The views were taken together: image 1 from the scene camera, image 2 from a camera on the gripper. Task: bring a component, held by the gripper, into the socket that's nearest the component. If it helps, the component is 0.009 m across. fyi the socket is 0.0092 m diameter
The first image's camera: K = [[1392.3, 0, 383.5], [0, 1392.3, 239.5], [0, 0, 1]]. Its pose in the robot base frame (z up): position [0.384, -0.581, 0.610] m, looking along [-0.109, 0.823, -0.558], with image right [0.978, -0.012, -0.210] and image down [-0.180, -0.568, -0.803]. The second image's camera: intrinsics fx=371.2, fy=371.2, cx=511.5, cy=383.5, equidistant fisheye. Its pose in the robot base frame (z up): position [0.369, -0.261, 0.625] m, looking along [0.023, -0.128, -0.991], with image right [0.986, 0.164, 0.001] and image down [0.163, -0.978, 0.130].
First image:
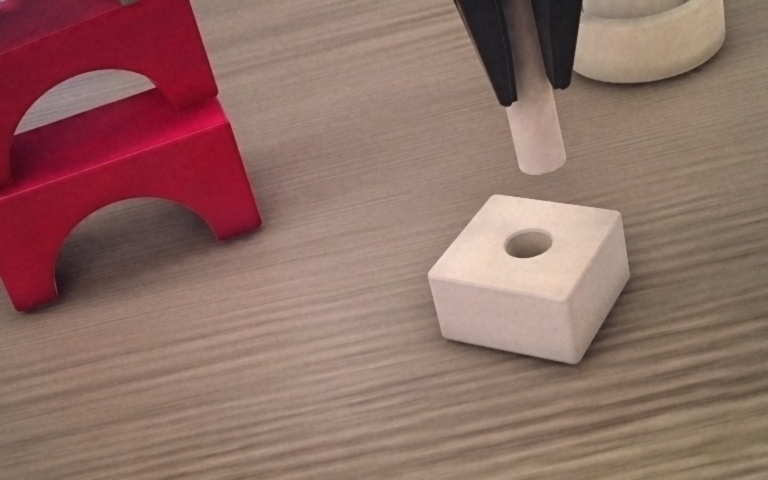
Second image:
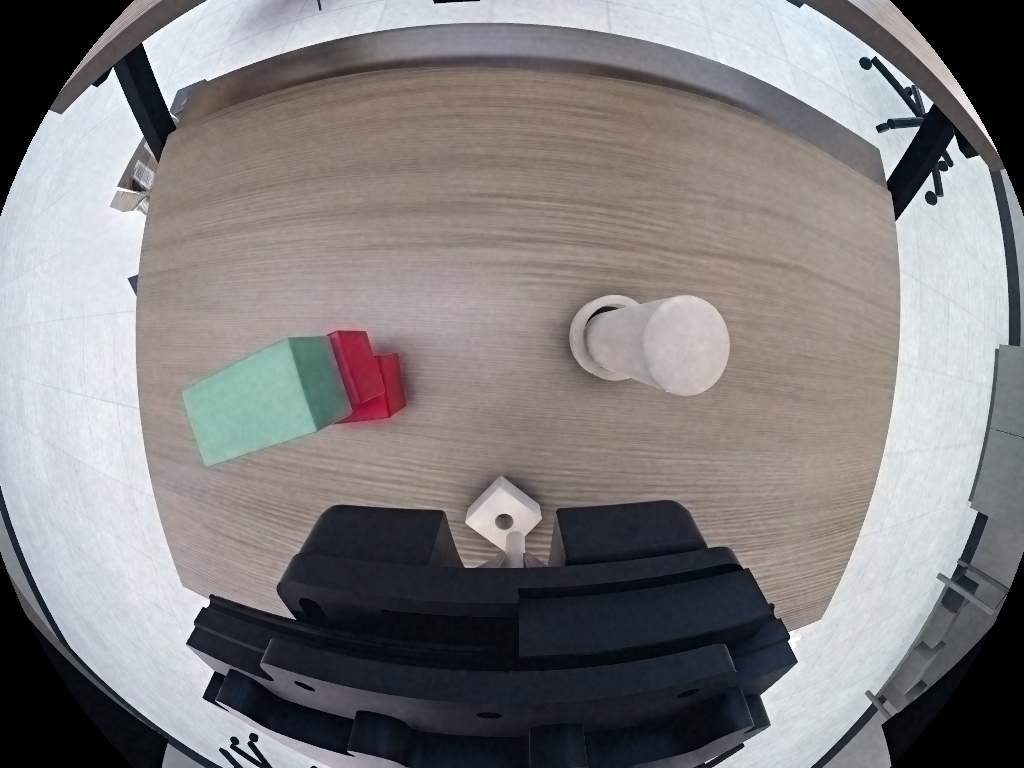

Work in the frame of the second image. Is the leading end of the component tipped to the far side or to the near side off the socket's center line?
far side
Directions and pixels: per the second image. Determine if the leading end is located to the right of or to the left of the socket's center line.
right
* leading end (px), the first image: x=543, y=164
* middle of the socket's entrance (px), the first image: x=528, y=241
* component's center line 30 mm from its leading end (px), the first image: x=511, y=17
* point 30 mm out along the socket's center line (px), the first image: x=503, y=111
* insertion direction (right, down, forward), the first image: [0.21, 0.80, 0.56]
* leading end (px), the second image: x=515, y=538
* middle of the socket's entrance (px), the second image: x=504, y=522
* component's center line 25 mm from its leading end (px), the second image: x=514, y=563
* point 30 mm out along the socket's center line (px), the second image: x=503, y=553
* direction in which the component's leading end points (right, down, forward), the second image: [0.02, -0.02, 1.00]
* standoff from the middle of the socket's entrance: 17 mm
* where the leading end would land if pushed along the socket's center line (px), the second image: x=515, y=522
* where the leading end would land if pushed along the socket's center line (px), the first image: x=555, y=234
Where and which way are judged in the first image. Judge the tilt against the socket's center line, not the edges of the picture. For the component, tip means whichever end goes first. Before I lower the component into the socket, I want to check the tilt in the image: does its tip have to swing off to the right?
No
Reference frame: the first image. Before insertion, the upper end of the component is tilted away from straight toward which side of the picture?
Left
